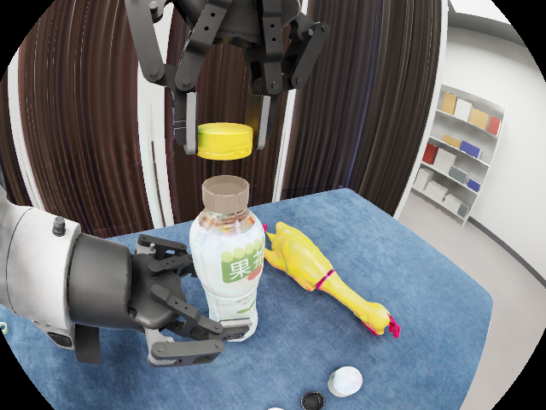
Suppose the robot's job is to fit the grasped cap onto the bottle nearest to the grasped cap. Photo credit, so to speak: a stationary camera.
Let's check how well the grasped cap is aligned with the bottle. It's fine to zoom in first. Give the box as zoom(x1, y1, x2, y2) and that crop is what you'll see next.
zoom(160, 110, 280, 230)
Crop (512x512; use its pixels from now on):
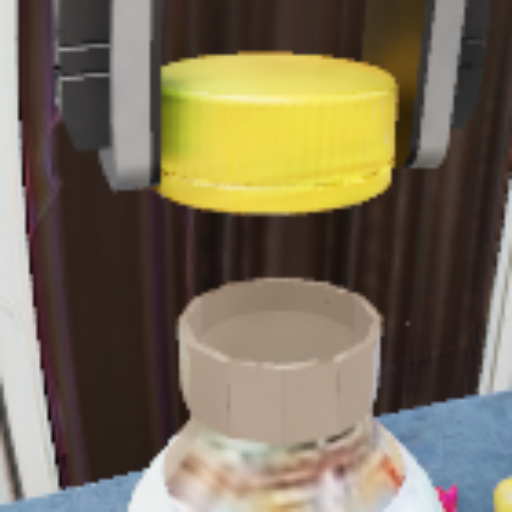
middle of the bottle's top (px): (280, 318)
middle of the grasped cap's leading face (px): (268, 174)
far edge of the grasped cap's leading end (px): (270, 143)
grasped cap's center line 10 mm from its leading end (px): (270, 114)
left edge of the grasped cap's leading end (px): (147, 175)
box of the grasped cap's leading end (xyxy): [146, 143, 390, 215]
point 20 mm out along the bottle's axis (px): (283, 202)
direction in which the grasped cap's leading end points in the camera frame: [-0.11, 0.85, 0.51]
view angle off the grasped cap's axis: 73°
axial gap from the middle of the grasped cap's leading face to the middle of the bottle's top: 22.7 mm
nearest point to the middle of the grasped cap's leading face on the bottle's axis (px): (283, 186)
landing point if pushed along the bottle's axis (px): (266, 303)
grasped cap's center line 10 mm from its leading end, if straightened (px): (270, 114)

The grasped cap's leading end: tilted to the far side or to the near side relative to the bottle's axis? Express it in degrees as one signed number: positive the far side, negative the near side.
0

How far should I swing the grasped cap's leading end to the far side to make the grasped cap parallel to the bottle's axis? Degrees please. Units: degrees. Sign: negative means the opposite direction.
0

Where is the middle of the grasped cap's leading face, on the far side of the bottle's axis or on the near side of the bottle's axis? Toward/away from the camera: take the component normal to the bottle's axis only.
far side
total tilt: 0°
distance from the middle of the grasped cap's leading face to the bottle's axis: 6.4 mm
